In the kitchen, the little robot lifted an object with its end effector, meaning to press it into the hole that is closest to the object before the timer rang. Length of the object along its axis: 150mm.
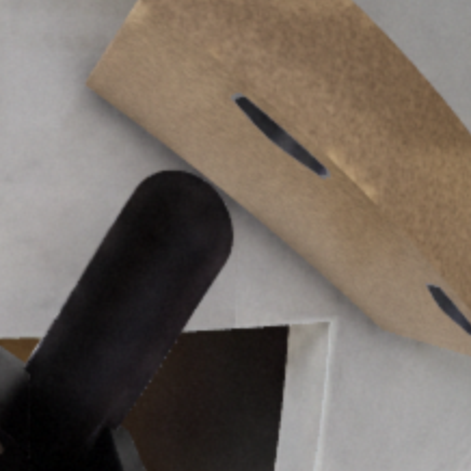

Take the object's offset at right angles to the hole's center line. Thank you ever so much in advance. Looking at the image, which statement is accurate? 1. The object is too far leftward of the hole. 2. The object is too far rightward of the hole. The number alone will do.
1
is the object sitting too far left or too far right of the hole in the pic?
too far left
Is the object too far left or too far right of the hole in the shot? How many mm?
Left, 8.6 mm
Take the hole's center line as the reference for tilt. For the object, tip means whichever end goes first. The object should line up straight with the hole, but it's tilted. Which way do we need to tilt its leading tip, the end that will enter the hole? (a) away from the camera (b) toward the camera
b
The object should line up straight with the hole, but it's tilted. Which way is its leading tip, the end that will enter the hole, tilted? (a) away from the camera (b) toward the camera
a
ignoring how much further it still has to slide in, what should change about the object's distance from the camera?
make it farther
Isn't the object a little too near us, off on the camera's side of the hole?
Yes
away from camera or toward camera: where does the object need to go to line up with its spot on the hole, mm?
away from camera, 5.0 mm
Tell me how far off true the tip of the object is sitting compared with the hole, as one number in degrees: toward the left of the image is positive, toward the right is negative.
3°
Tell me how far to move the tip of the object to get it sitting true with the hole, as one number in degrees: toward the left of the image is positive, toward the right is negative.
-3°
